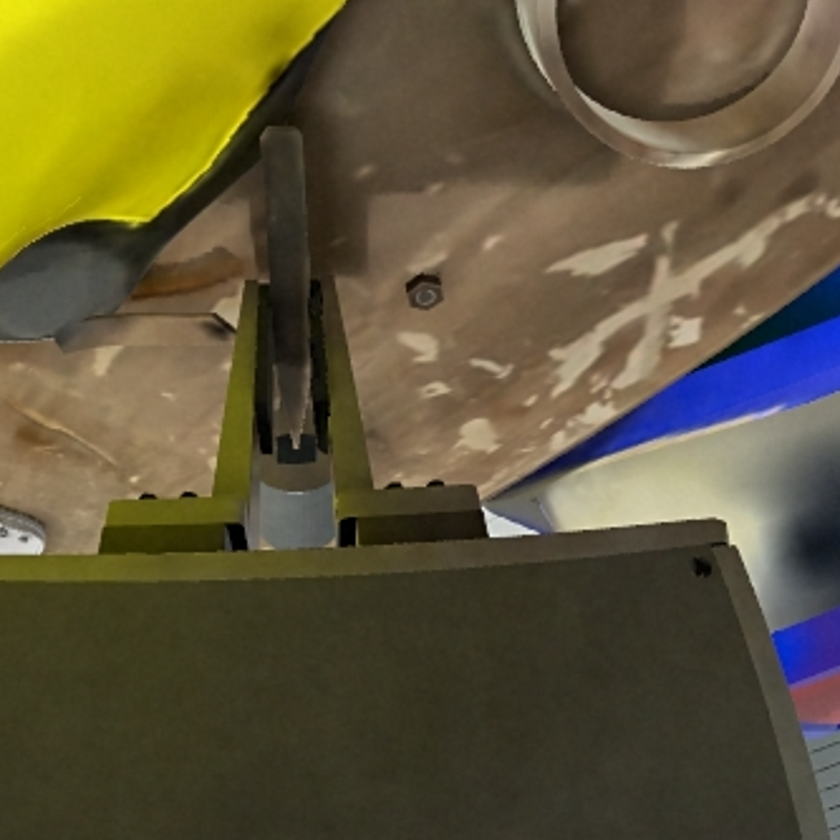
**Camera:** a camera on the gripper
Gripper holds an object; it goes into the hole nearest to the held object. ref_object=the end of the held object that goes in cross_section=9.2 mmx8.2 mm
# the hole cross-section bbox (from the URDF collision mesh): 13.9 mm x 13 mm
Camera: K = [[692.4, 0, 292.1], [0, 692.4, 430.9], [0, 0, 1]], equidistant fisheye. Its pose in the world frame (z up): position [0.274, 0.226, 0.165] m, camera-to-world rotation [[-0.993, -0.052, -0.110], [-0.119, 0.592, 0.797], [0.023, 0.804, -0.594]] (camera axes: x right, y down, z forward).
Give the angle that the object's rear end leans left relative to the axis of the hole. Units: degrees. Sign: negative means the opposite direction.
+1
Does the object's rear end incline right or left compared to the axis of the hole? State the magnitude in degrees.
1° left
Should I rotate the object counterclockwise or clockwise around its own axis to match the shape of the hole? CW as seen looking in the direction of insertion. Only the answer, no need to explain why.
Counterclockwise
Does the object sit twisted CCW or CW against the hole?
It sits twisted 12° CW.
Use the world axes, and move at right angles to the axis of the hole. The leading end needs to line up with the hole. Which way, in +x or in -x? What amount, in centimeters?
0.06 cm +x
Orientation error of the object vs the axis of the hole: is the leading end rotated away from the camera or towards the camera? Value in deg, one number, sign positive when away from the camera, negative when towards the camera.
-9
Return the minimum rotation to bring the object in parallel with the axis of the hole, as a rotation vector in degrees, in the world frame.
[-9, -1, -1]
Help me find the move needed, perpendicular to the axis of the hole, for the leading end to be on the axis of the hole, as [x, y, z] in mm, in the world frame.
[0.6, 0.1, -0.4]
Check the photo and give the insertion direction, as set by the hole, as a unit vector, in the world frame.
[-0.14, 0.99, 0.00]
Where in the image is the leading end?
(298, 440)
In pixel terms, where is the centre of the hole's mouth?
(296, 448)
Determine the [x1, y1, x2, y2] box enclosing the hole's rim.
[275, 432, 318, 464]
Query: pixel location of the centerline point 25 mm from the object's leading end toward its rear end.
(295, 383)
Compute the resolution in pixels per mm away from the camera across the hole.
2.4
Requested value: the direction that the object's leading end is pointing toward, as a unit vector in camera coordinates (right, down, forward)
[0.04, 0.71, 0.70]
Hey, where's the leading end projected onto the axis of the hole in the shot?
(296, 439)
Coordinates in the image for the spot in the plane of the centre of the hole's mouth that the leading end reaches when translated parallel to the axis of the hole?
(298, 448)
